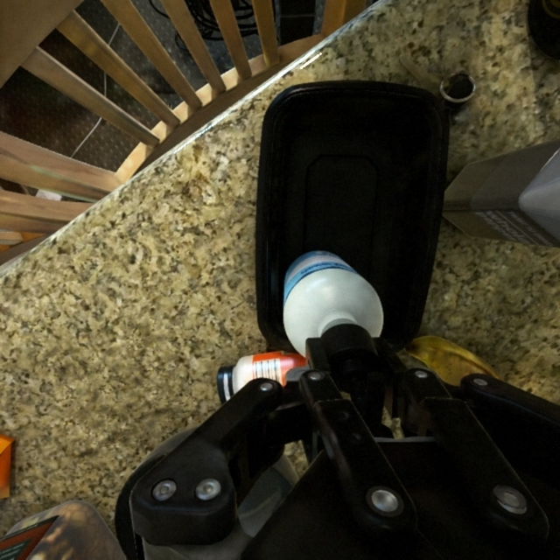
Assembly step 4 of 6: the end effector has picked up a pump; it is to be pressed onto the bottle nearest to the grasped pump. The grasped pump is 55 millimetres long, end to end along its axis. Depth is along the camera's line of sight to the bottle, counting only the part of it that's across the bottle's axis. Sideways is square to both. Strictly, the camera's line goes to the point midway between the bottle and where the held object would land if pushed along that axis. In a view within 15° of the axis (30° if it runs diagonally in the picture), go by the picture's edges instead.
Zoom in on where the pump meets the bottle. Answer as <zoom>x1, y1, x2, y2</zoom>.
<zoom>250, 250, 460, 460</zoom>
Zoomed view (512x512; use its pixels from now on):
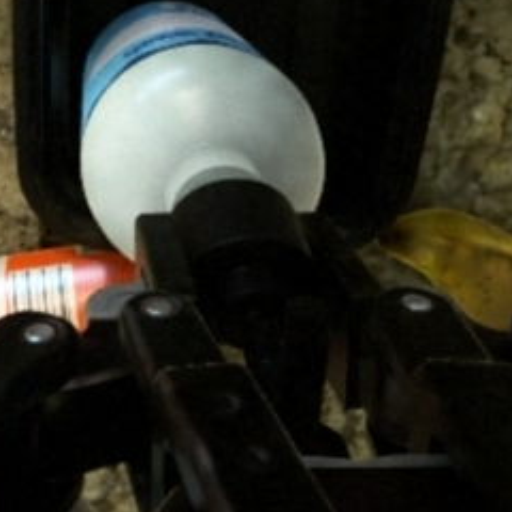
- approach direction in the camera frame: [0.02, -0.20, 0.98]

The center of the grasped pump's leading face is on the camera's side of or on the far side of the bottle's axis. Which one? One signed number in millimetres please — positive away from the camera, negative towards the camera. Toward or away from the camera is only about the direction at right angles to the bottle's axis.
-4

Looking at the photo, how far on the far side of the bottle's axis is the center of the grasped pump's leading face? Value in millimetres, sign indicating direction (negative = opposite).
-4
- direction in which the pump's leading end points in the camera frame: [-0.01, -0.48, 0.88]

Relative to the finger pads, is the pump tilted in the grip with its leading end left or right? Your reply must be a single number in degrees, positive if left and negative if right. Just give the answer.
0
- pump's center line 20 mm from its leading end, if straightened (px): x=249, y=273
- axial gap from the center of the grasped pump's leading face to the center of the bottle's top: 17 mm

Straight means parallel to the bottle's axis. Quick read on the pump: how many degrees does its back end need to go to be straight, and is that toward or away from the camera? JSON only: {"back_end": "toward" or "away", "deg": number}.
{"back_end": "toward", "deg": 16}

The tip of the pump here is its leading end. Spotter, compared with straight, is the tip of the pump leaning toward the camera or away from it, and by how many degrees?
Toward the camera, 16°
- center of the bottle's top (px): x=223, y=215
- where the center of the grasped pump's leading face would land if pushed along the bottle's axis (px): x=216, y=200
